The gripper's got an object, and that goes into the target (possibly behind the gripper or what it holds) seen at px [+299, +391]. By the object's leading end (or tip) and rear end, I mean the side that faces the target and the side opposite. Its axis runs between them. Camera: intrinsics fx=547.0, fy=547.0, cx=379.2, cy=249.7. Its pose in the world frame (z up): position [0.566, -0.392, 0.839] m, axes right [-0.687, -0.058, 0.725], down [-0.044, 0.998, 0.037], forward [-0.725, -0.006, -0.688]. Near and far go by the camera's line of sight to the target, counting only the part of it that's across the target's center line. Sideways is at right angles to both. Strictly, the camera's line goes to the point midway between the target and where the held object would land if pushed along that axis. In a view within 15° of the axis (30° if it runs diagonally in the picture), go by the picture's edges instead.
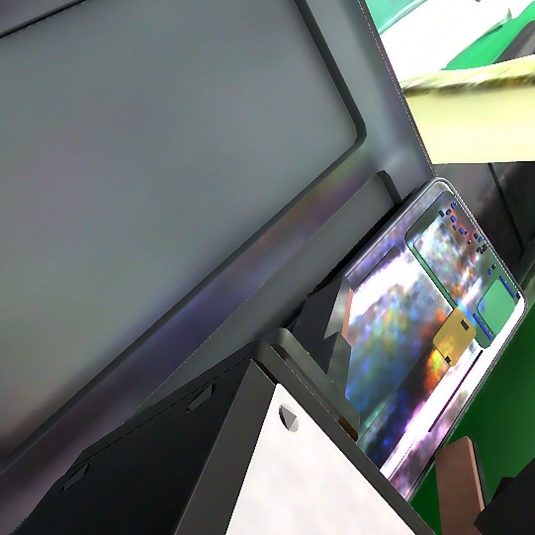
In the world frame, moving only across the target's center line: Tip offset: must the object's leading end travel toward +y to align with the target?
yes
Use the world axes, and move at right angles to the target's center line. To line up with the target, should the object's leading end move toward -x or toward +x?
+x
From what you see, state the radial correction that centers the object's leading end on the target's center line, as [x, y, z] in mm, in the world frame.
[25.9, 4.6, 0.0]
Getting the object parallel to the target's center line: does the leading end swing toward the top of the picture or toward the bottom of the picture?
up
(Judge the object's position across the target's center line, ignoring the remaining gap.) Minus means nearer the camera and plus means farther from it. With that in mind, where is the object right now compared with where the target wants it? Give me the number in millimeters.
+22.9 mm
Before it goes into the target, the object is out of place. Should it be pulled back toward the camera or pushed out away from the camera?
Pulled back
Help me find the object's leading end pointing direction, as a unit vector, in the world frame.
[-0.19, 0.17, -0.97]
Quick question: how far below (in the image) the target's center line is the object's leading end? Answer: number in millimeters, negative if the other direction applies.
-13.0
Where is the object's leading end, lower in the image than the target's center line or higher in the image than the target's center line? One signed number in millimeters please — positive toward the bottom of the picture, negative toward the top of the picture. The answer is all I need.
-13.0
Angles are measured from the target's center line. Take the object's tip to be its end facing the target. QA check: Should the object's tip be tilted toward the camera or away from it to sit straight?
The tip should be tilted 13° toward the camera.
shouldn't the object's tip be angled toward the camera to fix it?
yes
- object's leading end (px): (373, 377)
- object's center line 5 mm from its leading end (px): (381, 377)
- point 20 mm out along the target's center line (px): (335, 404)
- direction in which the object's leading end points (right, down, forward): [-0.58, 0.14, 0.80]
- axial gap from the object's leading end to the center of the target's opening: 12.6 mm
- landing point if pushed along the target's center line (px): (351, 370)
